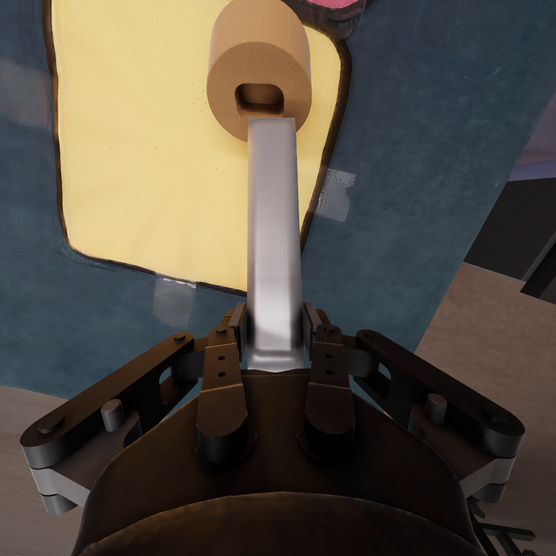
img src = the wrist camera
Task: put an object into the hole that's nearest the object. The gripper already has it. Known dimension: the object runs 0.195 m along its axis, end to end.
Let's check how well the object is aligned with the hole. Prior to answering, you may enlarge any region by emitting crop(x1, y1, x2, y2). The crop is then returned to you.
crop(140, 20, 400, 280)
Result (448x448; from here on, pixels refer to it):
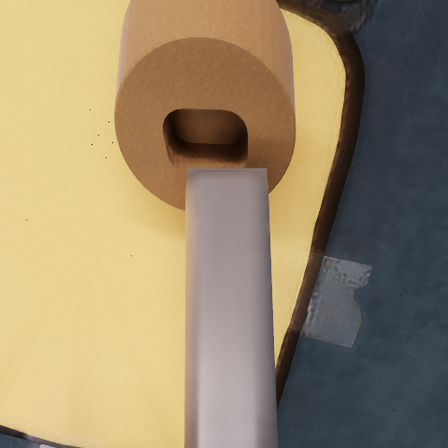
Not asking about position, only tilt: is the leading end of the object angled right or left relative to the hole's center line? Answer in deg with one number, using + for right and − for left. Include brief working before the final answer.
Leading end at x=227, y=167
50 mm back along its center line: x=228, y=267
If it were straight, that would be at x=227, y=263
The difference has a component of 2.1 px right
At about 2.31 px/mm, that's 2.1 / 2.31 = 0.9 mm
Its tail end leans asin(0.9 / 50) = 1° that way, so its leading end points left
Final answer: -1
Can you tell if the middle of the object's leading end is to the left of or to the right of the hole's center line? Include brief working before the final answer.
Leading end at x=227, y=167, hole at x=206, y=145
Gap along the axis ≈ 11.1 mm
Pushed straight in, it lands at x=227, y=148
Its miss has a component of 20.7 px right
Scale that way ≈ 2.17 px/mm
Offset = 20.7 / 2.17 = 9.5 mm
Final answer: Right
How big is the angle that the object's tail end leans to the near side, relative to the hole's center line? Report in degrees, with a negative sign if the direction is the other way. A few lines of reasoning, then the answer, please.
Leading end at x=227, y=167
50 mm back along its center line: x=228, y=267
If it were straight, that would be at x=227, y=263
The difference has a component of 4.4 px to the far side
At about 1.55 px/mm, that's 4.4 / 1.55 = 2.8 mm
Its tail end leans asin(2.8 / 50) = 3° that way, so its leading end points to the near side
Final answer: -3
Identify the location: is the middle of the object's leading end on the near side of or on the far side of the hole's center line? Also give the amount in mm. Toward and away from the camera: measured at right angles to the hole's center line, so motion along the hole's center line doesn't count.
0.8 mm to the far side
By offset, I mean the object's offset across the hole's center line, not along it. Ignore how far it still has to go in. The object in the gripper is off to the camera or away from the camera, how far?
Away from the camera, 0.8 mm.
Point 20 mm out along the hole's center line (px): x=206, y=181
